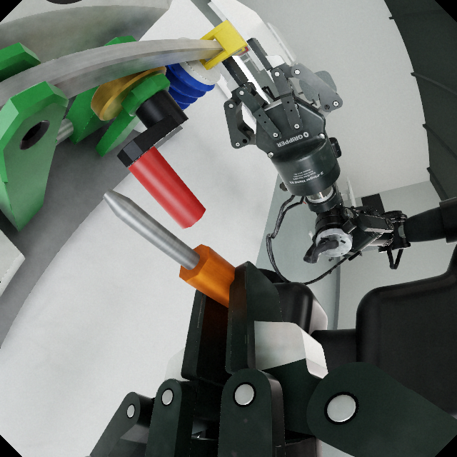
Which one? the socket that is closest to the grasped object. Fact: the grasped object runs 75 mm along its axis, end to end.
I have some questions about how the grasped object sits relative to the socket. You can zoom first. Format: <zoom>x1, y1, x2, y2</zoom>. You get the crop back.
<zoom>0, 20, 280, 300</zoom>
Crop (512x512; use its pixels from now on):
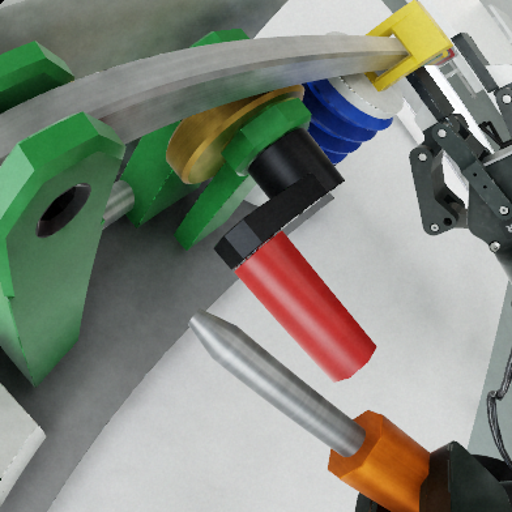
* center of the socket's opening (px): (63, 210)
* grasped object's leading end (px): (193, 315)
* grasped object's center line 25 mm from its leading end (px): (318, 416)
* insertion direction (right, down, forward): [-0.54, -0.68, -0.49]
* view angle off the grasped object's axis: 88.6 degrees
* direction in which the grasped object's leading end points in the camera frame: [-0.63, -0.59, -0.50]
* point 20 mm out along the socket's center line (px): (140, 308)
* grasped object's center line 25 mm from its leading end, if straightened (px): (304, 430)
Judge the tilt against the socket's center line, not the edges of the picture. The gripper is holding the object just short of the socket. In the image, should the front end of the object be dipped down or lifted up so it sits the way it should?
up
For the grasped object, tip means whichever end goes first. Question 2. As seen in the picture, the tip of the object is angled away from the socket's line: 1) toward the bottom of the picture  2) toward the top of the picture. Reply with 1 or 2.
1
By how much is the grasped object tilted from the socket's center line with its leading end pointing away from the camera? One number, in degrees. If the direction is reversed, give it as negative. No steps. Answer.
+1.6
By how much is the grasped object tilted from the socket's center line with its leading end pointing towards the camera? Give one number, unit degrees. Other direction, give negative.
-1.6
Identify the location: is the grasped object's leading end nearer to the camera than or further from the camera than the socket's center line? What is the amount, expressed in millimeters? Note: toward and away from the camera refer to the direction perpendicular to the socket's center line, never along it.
nearer, 0.9 mm
